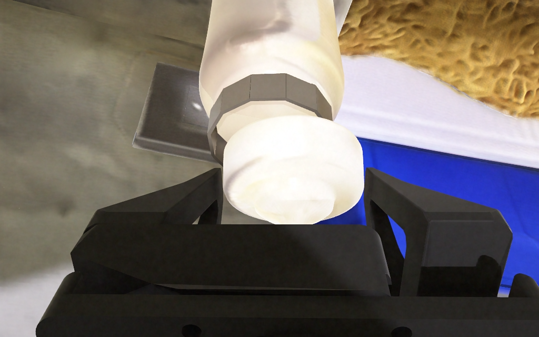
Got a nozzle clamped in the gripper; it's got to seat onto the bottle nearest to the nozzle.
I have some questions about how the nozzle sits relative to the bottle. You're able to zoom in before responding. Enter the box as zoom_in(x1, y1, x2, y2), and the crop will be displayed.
zoom_in(130, 50, 400, 320)
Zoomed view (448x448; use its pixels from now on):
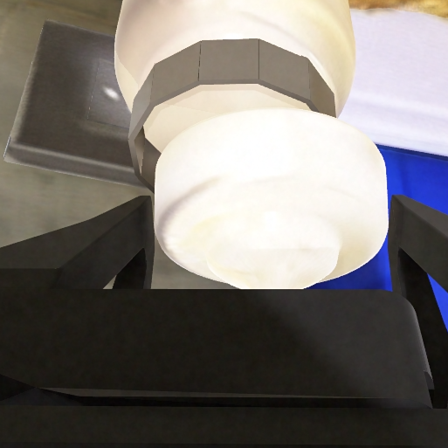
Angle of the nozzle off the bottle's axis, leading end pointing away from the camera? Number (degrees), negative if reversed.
-11
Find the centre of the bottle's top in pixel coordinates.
(233, 157)
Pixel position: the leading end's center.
(270, 175)
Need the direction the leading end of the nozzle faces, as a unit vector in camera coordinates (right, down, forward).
[0.01, -0.88, 0.48]
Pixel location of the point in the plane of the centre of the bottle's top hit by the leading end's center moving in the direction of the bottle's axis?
(270, 157)
